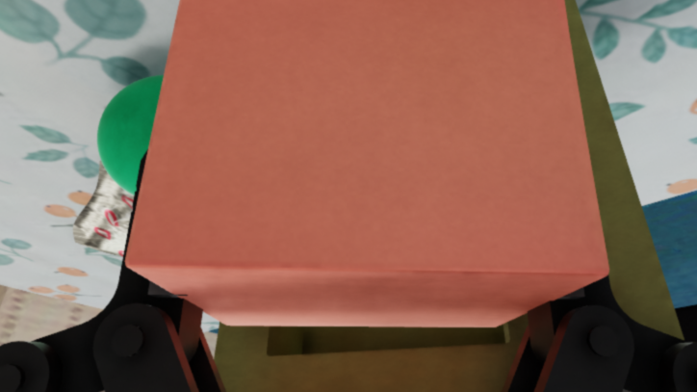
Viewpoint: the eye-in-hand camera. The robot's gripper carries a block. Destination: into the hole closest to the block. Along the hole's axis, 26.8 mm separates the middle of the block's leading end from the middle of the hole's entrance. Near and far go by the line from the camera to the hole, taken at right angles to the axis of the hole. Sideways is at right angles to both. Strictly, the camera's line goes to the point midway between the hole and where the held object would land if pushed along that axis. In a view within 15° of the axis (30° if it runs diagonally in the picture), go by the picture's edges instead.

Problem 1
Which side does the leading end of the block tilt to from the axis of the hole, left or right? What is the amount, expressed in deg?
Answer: Left, 10°
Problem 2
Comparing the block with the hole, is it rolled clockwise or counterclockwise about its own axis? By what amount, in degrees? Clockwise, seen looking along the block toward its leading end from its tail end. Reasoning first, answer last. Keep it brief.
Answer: Across its leading end, its midline runs from (239, 200) to (486, 205)
Matched to the hole, that would run from (239, 201) to (486, 203)
So it's rolled about 1° clockwise
Answer: Clockwise, 1°
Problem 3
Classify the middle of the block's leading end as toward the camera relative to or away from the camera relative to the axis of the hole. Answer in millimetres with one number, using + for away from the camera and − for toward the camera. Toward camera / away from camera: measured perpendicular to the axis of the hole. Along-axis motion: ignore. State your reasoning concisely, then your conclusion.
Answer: Leading end at (364, 202), hole at (382, 240)
Gap along the axis ≈ 26.8 mm
Pushed straight in, it lands at (381, 240)
Its miss has a component of 0.6 px away from the camera
Scale that way ≈ 2.8 px/mm
Offset = 0.6 / 2.8 = 0.2 mm
Answer: 0.2
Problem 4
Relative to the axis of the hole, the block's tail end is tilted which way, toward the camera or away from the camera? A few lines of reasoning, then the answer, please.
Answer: Leading end at (364, 202)
50 mm back along its center line: (377, 121)
If it were straight, that would be at (315, 93)
The difference has a component of 44.3 px toward the camera
At about 3.74 px/mm, that's 44.3 / 3.74 = 11.8 mm
Its tail end leans asin(11.8 / 50) = 14° that way, so its leading end points away from the camera
Answer: Toward
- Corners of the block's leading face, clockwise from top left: (251, 96), (476, 104), (497, 327), (224, 326)
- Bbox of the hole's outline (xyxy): [266, 142, 510, 356]
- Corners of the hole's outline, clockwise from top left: (286, 163), (482, 142), (510, 343), (266, 356)
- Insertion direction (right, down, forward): [0.19, 0.55, 0.81]
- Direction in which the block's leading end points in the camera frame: [-0.08, 0.43, 0.90]
